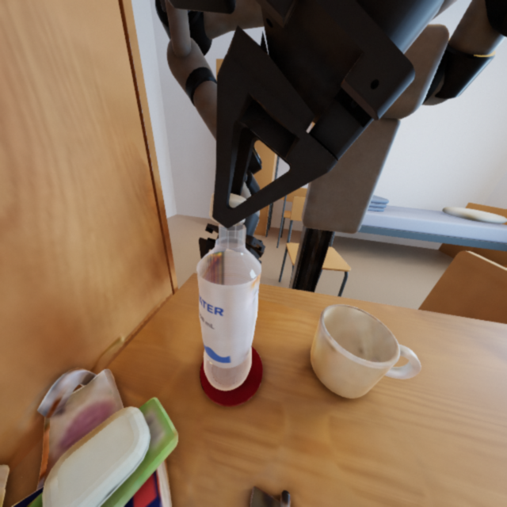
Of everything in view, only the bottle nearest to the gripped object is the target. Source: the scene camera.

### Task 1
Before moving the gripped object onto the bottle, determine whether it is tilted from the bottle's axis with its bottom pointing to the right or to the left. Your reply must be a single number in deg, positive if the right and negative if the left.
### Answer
-8
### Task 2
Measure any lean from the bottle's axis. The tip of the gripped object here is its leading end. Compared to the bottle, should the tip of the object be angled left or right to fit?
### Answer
Right.
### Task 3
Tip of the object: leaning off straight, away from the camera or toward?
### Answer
Away
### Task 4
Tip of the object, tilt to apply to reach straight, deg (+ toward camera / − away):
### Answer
3°
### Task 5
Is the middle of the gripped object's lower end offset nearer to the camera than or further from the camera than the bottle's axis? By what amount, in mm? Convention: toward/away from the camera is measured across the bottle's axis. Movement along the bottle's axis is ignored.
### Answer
Can't tell exactly from this view: probably between 3.0 mm nearer and 9.0 mm further. I'd look again from closer, or from another side.
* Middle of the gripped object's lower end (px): (227,220)
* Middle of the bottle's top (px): (232,226)
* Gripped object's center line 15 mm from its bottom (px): (229,202)
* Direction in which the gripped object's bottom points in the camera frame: [-0.22, 0.85, 0.48]
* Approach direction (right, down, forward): [-0.08, 0.89, 0.46]
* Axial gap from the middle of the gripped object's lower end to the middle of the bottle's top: 4.8 mm
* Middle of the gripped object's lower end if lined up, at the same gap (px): (232,220)
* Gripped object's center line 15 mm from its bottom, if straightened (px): (227,201)
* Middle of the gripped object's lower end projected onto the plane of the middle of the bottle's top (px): (226,225)
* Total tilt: 8°
